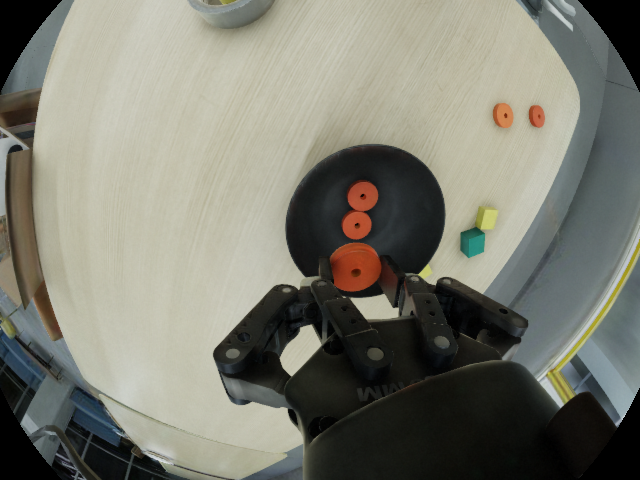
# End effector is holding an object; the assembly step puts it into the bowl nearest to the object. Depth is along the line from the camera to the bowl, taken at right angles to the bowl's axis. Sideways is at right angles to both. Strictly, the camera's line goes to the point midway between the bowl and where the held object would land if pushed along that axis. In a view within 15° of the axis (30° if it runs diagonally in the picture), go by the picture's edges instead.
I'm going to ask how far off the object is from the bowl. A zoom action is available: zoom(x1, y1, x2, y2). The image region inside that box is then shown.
zoom(190, 0, 530, 340)
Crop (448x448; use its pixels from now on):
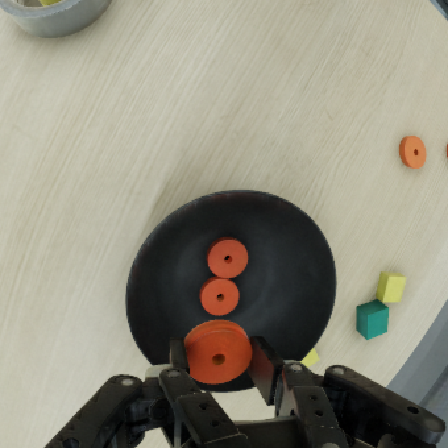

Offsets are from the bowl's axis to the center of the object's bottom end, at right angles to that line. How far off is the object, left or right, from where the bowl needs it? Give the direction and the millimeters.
26 mm left

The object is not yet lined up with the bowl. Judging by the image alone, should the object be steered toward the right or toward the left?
Toward the right

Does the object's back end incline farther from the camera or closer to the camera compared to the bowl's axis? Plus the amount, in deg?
farther, 4.5°

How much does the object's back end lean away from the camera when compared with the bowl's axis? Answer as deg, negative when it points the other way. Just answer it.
4.5

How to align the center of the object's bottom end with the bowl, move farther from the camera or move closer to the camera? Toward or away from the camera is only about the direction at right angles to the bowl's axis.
farther

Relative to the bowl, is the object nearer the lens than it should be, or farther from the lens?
Nearer

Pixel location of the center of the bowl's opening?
[239, 304]

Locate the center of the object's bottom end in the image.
[215, 347]

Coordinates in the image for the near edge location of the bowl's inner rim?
[190, 204]

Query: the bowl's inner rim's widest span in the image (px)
213 px

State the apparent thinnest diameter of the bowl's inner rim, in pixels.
191 px

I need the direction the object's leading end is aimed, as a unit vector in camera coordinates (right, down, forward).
[-0.06, -0.52, 0.85]

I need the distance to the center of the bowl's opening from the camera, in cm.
24.4 cm

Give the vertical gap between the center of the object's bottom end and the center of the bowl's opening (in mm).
69 mm

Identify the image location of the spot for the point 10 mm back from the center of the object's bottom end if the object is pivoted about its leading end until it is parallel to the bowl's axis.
[218, 357]

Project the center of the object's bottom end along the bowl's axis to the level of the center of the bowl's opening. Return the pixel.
[198, 298]

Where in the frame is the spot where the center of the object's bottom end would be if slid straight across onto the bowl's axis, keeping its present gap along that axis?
[268, 353]
